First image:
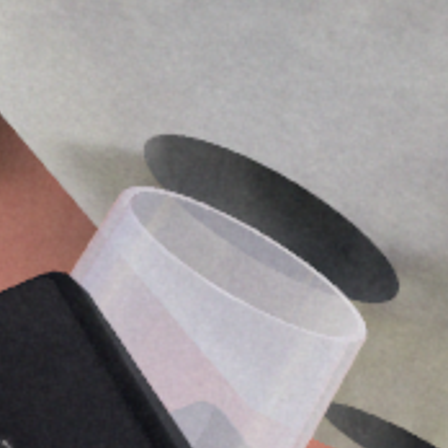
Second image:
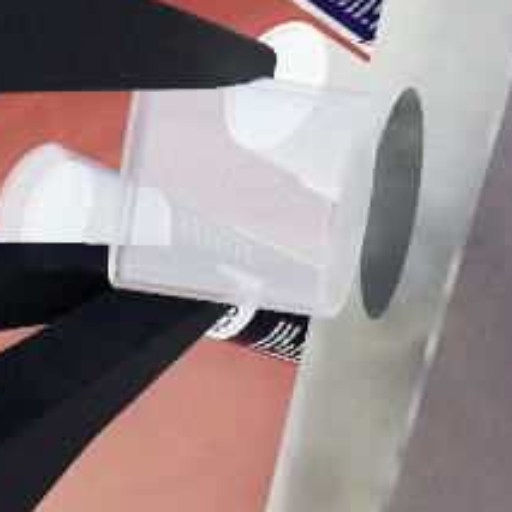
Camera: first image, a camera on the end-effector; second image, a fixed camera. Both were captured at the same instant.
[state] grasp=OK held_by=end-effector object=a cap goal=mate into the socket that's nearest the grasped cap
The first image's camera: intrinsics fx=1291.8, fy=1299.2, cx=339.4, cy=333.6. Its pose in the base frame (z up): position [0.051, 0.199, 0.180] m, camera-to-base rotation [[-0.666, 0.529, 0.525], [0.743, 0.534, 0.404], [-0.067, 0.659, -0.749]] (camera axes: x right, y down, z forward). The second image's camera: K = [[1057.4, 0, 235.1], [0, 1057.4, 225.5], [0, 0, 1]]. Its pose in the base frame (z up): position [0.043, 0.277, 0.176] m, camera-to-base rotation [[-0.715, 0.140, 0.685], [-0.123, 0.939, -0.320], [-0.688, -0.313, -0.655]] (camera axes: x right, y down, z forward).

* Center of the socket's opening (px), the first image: (270, 223)
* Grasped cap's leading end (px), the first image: (243, 267)
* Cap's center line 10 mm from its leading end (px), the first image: (187, 364)
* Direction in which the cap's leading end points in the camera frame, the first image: [0.47, -0.85, 0.24]
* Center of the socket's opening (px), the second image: (389, 203)
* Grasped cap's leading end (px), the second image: (347, 206)
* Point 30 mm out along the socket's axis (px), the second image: (117, 160)
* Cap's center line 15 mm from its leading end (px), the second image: (213, 185)
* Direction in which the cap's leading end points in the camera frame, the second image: [0.99, 0.15, 0.07]
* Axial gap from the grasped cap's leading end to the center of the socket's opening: 4.3 mm
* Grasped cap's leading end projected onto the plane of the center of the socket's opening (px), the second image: (385, 212)
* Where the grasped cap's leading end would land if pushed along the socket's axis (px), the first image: (267, 227)
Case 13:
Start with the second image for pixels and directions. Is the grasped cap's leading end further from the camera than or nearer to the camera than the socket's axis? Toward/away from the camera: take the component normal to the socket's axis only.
Further
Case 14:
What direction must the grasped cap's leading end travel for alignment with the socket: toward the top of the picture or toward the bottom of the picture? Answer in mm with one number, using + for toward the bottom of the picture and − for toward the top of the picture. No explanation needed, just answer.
-1.0
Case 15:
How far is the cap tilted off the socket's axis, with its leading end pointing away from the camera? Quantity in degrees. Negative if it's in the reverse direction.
0
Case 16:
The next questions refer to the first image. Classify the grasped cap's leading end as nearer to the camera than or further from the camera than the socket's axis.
Further
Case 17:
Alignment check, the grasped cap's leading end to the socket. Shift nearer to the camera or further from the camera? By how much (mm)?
1.6 mm nearer
